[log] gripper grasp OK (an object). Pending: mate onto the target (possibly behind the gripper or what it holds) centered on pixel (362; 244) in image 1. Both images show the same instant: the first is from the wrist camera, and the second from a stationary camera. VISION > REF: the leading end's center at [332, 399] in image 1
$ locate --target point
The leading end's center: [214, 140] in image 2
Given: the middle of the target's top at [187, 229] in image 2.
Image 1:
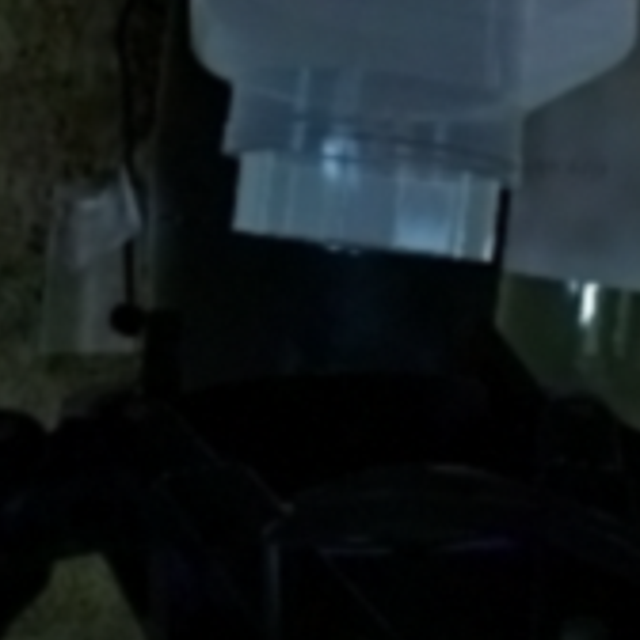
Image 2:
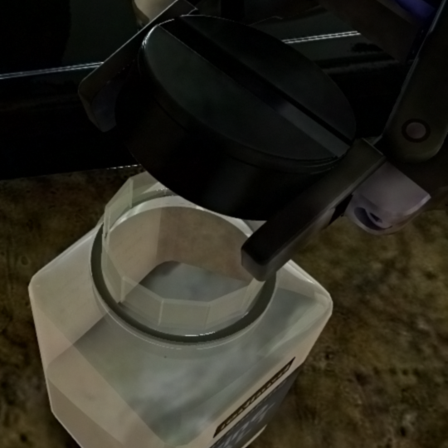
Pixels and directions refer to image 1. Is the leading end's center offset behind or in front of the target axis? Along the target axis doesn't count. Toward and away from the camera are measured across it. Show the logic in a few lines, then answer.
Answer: Image 1: leading end at [332, 399], target at [362, 244]
Image 2: leading end at [214, 140], target at [187, 229]
Let g be the gap along the axis, d the offset away from image 1's camera, and s the offset to the right in image 1
s ≈ -1.7 mm
In image 1 it looks 28.2 mm out along the axis: 1.0 g - 0.02 d = 28.2
In image 2 it looks 23.9 mm out along the axis: 0.55 g - 0.75 d - 0.36 s = 23.9
Solving: g = 28.0 mm, d = -10.5 mm
Answer: in front

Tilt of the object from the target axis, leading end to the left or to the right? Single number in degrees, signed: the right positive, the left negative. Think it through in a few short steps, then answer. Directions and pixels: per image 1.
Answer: Leading end at [332, 399]
10 mm back along its center line: [334, 454]
If it were straight, that would be at [325, 452]
The difference has a component of 9.6 px to the right
At about 5.57 px/mm, that's 9.6 / 5.57 = 1.7 mm
Its tail end leans asin(1.7 / 10) = 10° that way, so its leading end points to the left
Answer: -10

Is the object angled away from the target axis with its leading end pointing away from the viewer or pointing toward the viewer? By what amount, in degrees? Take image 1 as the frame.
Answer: away, 20°
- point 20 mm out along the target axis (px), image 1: [349, 348]
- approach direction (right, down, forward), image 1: [0.11, -0.99, -0.05]
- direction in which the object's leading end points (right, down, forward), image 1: [0.00, -0.95, 0.32]
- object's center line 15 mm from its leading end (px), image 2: [242, 95]
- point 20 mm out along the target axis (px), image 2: [194, 188]
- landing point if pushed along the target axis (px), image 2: [202, 202]
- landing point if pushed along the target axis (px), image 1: [353, 244]

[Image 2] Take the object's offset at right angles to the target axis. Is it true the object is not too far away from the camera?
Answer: No

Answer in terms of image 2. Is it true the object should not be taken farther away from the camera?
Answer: Yes
